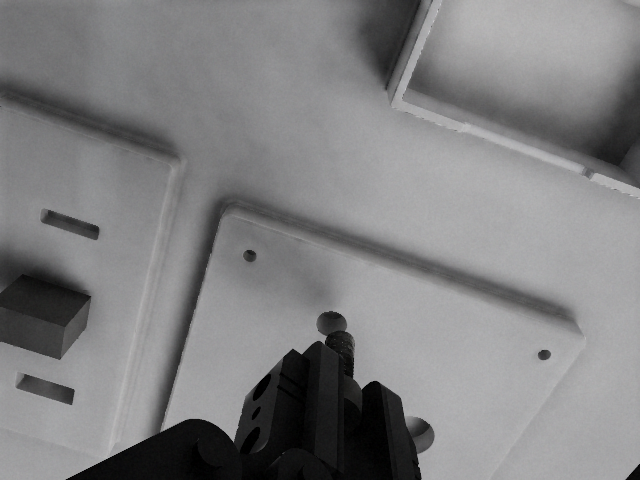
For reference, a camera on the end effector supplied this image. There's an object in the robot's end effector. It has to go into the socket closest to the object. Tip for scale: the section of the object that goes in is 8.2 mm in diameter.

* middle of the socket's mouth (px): (331, 324)
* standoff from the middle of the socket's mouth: 10.2 mm
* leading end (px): (339, 342)
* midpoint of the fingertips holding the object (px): (331, 410)
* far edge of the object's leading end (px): (338, 354)
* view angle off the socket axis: 35 deg
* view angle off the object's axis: 37 deg
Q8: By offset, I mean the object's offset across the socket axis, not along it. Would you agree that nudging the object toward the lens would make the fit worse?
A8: Yes
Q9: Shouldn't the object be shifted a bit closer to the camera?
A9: No
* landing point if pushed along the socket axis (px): (341, 321)
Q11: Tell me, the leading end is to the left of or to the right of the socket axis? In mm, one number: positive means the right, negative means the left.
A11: +2.8
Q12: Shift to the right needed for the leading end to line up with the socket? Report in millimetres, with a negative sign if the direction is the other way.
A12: -2.8
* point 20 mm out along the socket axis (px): (326, 368)
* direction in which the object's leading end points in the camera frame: [0.08, -0.44, 0.90]
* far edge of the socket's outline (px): (330, 336)
